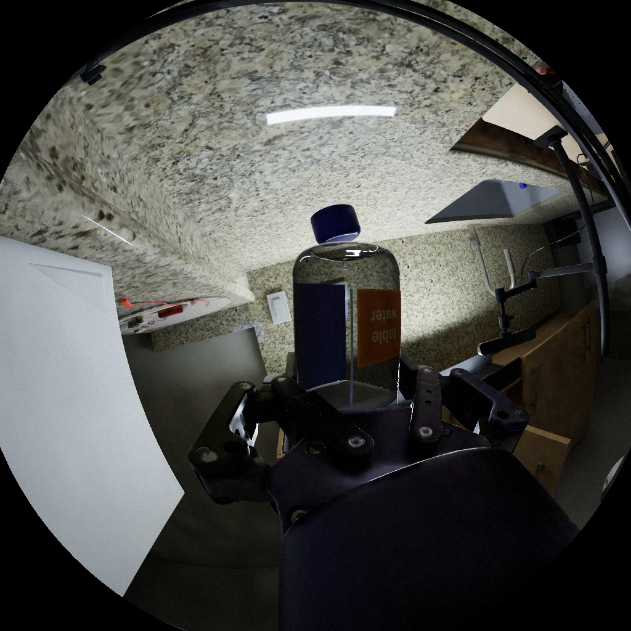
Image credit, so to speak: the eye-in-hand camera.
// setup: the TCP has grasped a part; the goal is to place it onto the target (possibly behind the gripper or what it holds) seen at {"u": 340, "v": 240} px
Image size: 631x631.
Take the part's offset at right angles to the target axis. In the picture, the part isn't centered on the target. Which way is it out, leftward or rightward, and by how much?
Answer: Rightward, 2 mm

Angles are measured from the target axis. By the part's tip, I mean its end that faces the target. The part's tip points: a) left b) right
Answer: b

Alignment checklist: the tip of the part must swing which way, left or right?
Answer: left

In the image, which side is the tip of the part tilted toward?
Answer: Right
